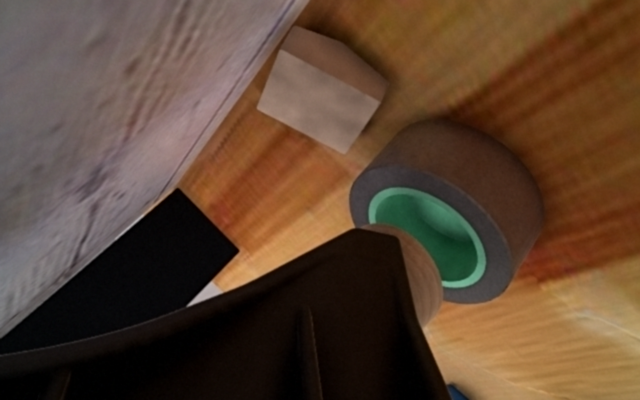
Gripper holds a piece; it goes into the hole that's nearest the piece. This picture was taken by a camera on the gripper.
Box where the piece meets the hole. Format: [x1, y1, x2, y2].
[320, 110, 560, 350]
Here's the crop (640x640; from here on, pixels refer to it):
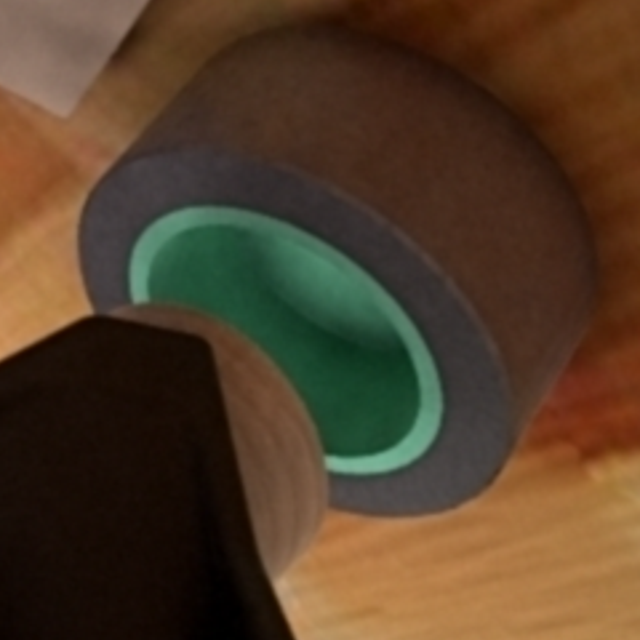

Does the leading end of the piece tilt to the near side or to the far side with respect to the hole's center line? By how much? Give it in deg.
13 degrees to the far side

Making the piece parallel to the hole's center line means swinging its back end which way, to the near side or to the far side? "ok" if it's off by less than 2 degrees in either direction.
Far side

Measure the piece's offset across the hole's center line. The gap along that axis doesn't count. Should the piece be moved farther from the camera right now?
Yes

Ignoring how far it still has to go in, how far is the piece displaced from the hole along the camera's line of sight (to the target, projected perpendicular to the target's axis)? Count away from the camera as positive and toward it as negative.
-3.4 mm

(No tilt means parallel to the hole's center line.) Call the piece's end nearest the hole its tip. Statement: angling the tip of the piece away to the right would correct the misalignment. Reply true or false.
false

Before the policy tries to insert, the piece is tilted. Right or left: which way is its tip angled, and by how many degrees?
Right, 10 degrees

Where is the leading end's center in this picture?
(195, 440)

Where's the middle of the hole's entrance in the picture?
(278, 345)

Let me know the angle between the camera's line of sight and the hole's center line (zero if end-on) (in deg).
54

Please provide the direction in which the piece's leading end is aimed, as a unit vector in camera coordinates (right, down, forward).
[0.65, -0.38, 0.66]

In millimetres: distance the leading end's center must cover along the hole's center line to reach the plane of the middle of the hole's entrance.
17.8 mm

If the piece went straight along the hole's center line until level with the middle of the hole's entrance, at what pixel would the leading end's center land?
(282, 325)

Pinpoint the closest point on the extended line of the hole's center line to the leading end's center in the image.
(192, 460)
